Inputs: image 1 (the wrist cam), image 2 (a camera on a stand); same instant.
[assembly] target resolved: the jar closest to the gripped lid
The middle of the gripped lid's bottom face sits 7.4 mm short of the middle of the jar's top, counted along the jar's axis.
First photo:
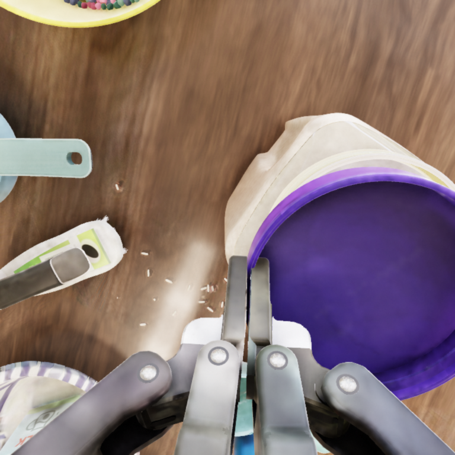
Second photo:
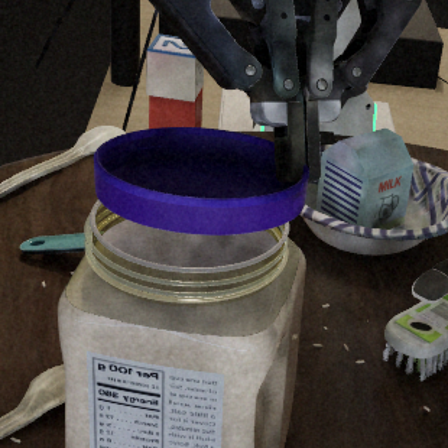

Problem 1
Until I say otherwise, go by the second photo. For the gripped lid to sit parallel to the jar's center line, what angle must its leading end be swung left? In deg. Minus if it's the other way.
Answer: 0
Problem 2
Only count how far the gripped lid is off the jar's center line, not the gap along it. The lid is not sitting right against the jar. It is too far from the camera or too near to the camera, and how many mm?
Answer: Too far from the camera, by 7.4 mm.
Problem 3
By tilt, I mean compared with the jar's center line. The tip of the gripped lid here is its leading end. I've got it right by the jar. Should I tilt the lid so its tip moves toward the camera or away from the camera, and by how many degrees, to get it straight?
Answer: Tip away from the camera, 7°
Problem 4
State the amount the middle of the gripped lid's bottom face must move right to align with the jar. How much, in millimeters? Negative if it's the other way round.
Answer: -4.5
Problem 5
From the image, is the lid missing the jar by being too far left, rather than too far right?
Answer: No
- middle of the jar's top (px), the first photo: (371, 261)
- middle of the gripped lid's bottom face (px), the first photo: (360, 280)
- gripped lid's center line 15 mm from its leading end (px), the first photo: (371, 299)
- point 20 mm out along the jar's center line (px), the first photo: (391, 279)
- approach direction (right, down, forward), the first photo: [0.01, -0.24, 0.97]
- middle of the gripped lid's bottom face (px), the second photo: (203, 195)
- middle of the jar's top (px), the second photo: (192, 216)
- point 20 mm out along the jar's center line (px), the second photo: (193, 177)
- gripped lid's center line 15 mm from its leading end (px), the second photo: (204, 164)
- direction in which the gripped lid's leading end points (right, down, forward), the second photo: [-0.15, 0.90, 0.41]
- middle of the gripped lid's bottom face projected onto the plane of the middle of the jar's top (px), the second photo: (202, 209)
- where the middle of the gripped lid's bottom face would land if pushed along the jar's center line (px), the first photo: (354, 273)
